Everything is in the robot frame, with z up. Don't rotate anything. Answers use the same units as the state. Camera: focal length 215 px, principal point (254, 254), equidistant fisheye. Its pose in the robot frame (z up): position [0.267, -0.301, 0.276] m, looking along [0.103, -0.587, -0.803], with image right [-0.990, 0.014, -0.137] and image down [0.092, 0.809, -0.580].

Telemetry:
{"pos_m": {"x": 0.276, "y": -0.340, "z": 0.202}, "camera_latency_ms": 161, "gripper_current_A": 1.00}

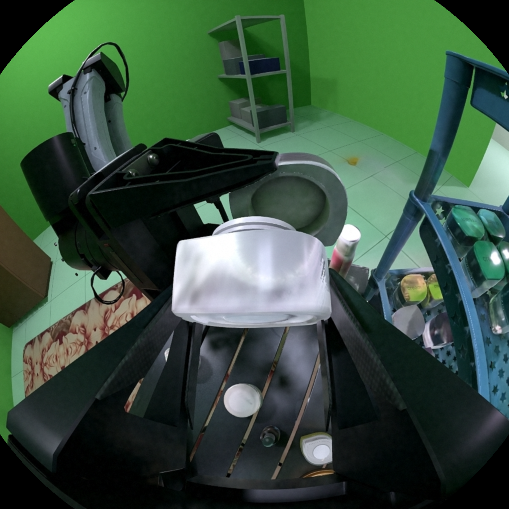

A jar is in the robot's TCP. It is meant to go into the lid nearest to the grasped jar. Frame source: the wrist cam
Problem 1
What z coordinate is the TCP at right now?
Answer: 0.202

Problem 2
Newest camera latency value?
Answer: 161 ms
